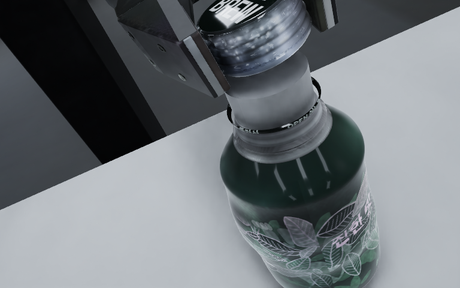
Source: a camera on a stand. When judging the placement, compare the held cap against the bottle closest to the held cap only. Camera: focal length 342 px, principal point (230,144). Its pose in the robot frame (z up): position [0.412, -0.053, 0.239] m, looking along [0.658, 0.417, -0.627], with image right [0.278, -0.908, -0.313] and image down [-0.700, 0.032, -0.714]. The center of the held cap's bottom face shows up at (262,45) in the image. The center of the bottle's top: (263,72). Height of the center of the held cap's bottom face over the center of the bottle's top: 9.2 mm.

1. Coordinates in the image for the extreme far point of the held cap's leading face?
(256,25)

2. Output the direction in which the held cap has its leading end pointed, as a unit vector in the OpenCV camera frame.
[0.44, 0.66, 0.61]

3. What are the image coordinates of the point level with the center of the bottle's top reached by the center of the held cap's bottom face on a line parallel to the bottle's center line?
(268,66)

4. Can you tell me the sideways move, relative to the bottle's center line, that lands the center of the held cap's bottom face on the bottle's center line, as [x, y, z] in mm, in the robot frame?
[-3.4, 1.2, 0.0]

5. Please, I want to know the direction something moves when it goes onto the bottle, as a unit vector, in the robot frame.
[0.00, 0.00, -1.00]

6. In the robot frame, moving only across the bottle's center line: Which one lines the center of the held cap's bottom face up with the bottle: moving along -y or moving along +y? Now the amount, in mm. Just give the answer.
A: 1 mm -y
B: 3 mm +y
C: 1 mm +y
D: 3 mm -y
C

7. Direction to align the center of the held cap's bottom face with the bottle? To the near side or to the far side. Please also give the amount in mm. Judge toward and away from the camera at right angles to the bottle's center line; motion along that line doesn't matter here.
Near side, 3 mm

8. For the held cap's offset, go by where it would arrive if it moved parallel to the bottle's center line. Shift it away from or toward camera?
Toward

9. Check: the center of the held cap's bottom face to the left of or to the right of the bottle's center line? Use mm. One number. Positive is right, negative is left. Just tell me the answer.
2

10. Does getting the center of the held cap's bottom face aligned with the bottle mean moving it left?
Yes

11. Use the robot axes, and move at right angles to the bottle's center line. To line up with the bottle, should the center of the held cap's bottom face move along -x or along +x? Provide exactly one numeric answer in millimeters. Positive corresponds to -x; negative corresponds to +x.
3

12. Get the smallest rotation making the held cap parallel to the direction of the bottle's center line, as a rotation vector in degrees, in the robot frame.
[7, 4, 0]
